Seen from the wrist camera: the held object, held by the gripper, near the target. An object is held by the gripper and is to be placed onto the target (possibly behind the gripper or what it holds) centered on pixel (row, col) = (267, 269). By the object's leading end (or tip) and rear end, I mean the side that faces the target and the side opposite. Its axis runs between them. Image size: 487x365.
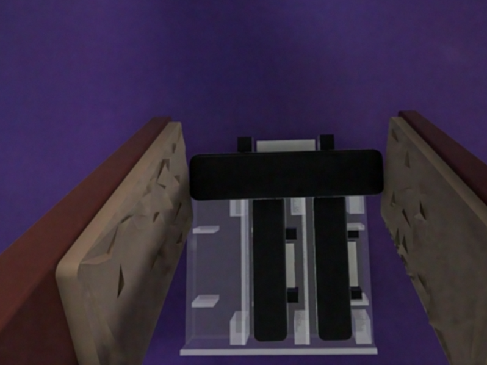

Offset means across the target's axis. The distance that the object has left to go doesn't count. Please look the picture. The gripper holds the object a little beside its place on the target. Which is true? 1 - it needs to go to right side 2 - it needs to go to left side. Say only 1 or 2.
2
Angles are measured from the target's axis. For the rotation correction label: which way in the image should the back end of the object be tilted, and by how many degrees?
Left, 3°
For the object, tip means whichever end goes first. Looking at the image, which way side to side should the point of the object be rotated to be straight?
Right
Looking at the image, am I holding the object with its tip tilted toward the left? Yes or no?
Yes
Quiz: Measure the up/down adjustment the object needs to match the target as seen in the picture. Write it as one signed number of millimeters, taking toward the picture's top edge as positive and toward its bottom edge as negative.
-27 mm
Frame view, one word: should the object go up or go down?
down
